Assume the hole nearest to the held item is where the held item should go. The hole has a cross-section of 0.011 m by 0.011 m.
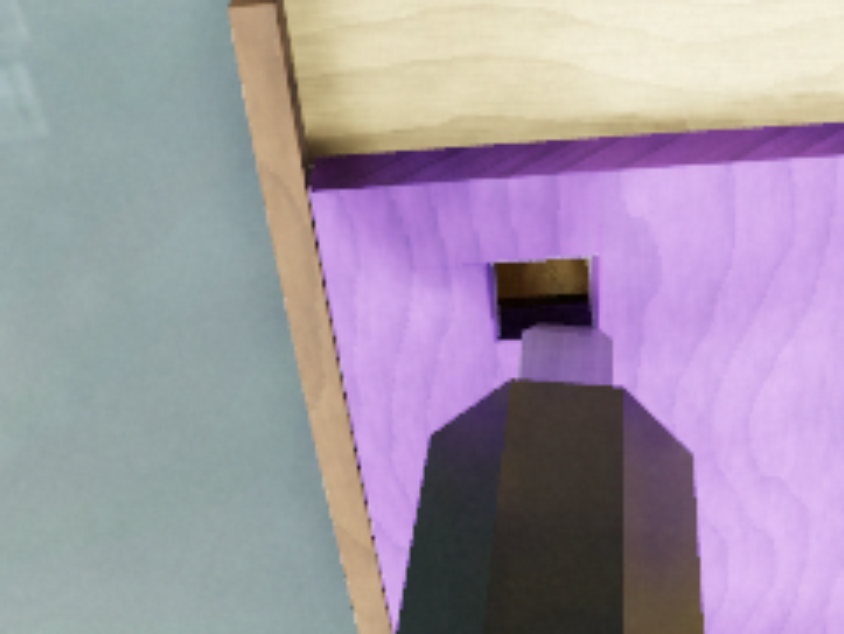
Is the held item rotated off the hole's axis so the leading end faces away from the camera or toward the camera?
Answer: Away

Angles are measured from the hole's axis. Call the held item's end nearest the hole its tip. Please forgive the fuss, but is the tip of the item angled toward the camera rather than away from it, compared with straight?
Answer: No

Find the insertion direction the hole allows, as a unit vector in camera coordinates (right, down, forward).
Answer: [-0.07, -0.62, 0.78]

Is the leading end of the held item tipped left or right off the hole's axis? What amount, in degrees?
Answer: Right, 5°

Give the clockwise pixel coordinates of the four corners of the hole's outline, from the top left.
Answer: (489, 266), (594, 259), (596, 336), (496, 343)

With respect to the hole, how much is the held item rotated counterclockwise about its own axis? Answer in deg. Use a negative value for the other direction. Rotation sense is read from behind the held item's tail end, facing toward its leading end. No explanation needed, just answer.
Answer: -6

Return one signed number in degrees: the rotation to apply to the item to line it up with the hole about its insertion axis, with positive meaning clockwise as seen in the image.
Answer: -6

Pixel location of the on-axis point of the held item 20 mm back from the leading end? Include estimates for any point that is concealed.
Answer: (559, 460)

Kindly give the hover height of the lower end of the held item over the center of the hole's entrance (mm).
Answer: 3.6 mm

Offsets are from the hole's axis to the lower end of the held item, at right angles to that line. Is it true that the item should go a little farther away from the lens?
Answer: No

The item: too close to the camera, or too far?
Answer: Too far

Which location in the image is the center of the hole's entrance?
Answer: (544, 302)

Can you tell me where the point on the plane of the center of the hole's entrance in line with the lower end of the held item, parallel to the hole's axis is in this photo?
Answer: (563, 329)

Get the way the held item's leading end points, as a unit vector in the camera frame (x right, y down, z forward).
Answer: [0.04, -0.50, 0.87]

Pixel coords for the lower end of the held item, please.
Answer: (565, 350)

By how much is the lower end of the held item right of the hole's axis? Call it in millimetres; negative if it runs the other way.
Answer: 1.9

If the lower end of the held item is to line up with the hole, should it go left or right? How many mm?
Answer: Left, 1.9 mm

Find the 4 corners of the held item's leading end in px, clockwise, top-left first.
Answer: (532, 318), (604, 323), (598, 382), (528, 376)
